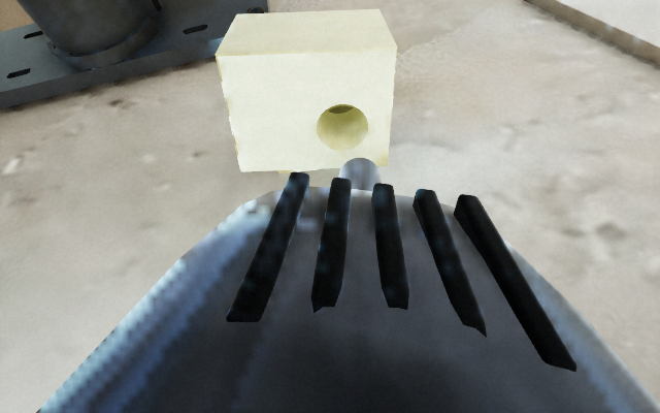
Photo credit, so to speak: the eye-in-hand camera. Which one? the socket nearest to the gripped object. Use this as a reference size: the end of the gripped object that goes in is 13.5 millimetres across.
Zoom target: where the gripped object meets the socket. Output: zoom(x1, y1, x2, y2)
zoom(220, 50, 500, 330)
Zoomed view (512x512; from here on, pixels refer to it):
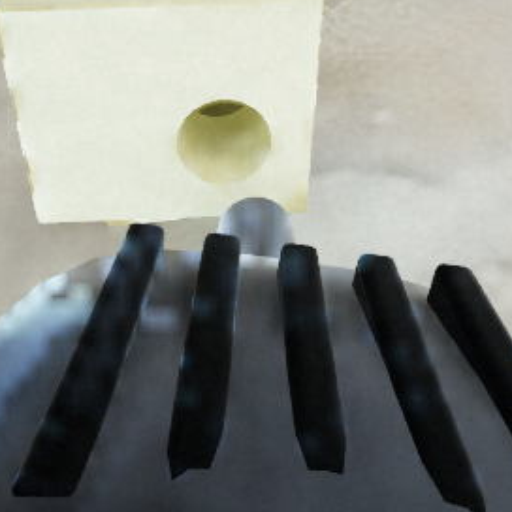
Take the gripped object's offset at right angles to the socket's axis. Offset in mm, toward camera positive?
-10.3 mm
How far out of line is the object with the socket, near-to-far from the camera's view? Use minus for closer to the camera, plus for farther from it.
+10.3 mm
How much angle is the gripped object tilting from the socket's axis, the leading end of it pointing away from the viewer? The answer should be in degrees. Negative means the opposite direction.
14
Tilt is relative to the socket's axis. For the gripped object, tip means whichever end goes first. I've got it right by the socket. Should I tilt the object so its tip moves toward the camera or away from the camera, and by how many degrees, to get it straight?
Tip toward the camera, 14°
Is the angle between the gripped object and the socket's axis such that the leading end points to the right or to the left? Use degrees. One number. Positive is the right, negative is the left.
4
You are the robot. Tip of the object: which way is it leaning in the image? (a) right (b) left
a
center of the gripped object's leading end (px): (255, 230)
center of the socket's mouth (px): (223, 143)
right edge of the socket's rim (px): (271, 136)
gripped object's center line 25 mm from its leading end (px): (253, 305)
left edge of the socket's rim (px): (176, 150)
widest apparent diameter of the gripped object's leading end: 75 px
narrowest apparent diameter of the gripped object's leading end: 69 px
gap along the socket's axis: 10.2 mm
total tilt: 15 degrees
